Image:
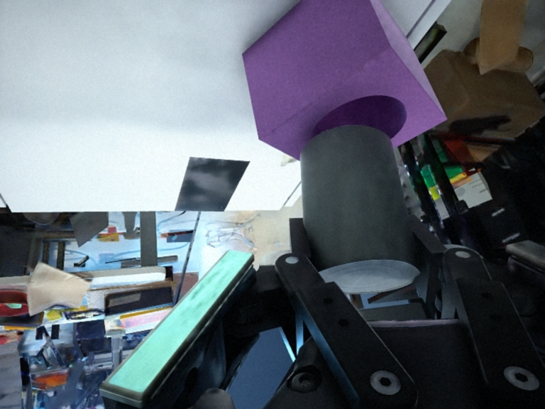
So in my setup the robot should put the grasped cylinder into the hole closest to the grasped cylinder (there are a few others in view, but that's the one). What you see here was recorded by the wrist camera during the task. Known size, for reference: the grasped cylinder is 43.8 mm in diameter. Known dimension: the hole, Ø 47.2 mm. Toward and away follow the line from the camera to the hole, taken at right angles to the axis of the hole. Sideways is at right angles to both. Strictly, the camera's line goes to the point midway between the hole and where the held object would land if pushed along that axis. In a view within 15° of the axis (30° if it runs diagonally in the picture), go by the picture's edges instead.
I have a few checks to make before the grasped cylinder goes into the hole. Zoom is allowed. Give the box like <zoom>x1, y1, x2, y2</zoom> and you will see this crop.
<zoom>180, 0, 510, 330</zoom>
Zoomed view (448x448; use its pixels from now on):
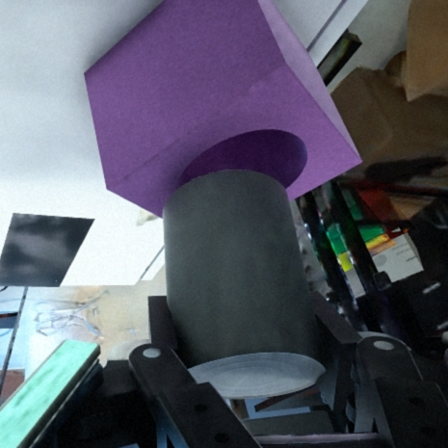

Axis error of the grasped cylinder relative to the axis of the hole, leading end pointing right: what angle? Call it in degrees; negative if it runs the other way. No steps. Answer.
+7

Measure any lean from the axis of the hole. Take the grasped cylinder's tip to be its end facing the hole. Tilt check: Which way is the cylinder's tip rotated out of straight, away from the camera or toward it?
The tip is rotated 6° away from the camera.

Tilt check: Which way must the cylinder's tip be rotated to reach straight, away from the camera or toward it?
The tip must be rotated 6° toward the camera.

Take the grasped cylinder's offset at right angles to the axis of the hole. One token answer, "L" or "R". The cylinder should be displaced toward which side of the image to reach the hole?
R

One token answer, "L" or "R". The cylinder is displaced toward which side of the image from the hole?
L

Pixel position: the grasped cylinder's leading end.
(224, 209)

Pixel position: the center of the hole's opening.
(241, 176)

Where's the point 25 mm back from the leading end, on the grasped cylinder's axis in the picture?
(232, 270)

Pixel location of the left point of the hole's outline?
(179, 199)

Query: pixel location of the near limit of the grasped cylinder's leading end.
(210, 170)

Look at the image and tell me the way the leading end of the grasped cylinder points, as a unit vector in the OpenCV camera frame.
[-0.02, -0.87, 0.50]

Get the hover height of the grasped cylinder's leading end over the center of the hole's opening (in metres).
0.0115

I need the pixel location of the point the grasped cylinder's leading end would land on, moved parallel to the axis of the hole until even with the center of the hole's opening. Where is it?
(215, 183)

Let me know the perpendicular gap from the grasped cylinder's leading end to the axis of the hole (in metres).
0.0095
